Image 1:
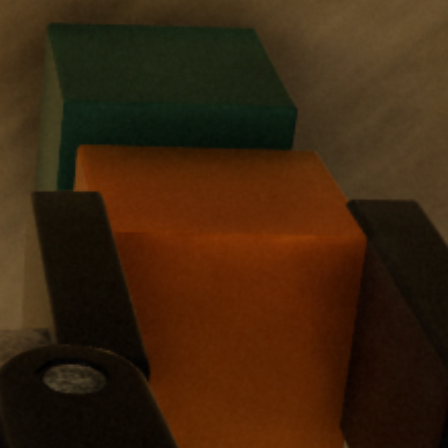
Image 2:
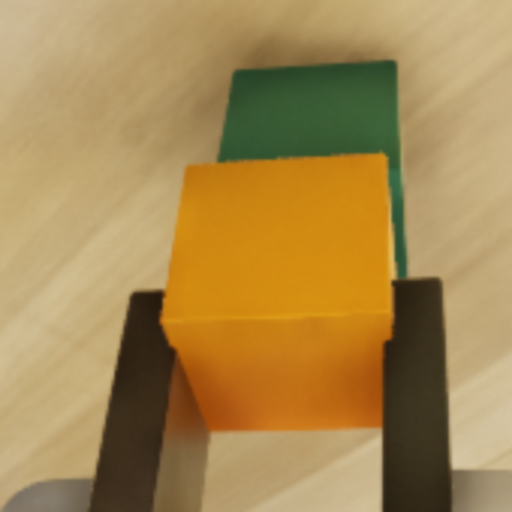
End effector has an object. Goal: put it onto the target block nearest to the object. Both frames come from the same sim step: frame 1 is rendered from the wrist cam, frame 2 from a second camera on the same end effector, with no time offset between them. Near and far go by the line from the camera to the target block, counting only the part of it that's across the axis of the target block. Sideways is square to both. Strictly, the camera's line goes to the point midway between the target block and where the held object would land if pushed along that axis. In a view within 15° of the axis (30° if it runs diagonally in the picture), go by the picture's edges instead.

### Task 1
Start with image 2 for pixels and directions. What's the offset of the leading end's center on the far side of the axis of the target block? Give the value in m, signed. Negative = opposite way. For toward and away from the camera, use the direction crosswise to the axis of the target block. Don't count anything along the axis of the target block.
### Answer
-0.004
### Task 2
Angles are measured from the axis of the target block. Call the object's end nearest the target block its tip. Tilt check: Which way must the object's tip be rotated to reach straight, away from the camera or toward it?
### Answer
The tip must be rotated 5° away from the camera.
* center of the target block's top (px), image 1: (169, 210)
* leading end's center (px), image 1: (185, 255)
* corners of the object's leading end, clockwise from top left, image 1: (76, 142), (317, 149), (288, 363), (60, 356)
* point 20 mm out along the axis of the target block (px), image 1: (196, 298)
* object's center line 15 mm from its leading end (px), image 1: (207, 312)
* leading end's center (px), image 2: (296, 223)
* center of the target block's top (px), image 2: (315, 240)
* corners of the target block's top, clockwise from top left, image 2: (211, 176), (402, 167), (409, 296), (240, 302)
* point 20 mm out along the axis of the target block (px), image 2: (309, 350)
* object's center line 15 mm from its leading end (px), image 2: (291, 311)
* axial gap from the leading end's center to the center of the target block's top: 0.001 m
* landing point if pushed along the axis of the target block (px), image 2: (296, 215)
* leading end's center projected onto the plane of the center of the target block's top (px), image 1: (183, 249)
